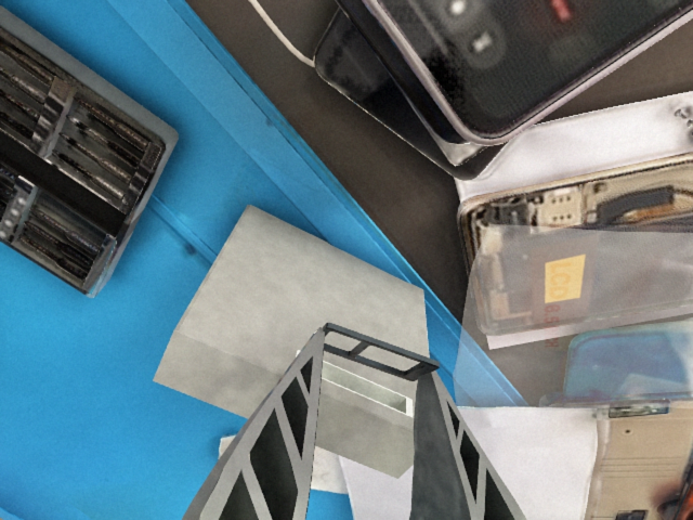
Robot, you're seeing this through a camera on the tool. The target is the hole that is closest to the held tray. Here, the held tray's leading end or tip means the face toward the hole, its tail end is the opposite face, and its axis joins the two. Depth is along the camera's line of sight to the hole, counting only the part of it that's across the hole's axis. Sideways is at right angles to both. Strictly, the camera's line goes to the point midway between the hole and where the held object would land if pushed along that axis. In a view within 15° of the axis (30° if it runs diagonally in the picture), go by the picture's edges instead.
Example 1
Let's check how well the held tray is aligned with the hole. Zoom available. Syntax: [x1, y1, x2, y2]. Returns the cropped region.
[190, 180, 520, 510]
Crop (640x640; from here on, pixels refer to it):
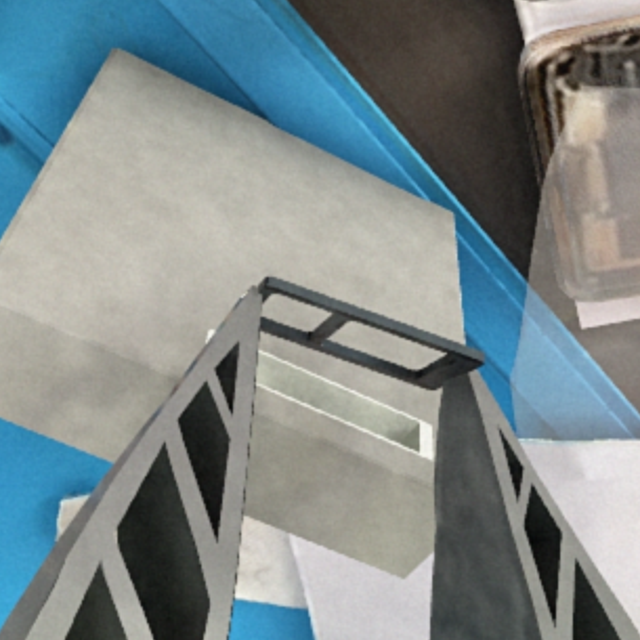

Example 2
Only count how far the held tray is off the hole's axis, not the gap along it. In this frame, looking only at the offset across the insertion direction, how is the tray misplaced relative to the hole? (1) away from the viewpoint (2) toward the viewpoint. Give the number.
2

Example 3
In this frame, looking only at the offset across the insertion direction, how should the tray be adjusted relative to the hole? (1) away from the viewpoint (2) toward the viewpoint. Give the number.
1

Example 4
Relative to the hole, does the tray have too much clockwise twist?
No.

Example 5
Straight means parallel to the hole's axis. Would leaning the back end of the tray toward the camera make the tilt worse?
Yes

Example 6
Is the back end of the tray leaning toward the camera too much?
Yes

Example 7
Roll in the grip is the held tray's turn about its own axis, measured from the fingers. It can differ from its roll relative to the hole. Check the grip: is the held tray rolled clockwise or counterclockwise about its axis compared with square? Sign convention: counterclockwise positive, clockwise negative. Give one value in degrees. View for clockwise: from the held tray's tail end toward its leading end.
-2

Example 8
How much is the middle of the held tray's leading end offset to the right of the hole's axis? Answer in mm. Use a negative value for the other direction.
-2.1

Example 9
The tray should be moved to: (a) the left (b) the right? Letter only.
b

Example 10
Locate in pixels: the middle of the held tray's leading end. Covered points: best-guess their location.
(335, 353)

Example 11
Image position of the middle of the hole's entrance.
(322, 394)

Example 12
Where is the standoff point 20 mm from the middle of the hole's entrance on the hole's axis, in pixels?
(386, 313)

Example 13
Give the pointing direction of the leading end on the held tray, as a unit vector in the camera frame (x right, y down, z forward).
[-0.38, 0.47, 0.80]

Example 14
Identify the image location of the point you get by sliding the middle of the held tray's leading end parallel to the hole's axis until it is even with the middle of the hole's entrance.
(276, 429)

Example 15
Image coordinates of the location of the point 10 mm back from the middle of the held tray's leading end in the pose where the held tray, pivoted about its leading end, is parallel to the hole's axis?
(372, 306)
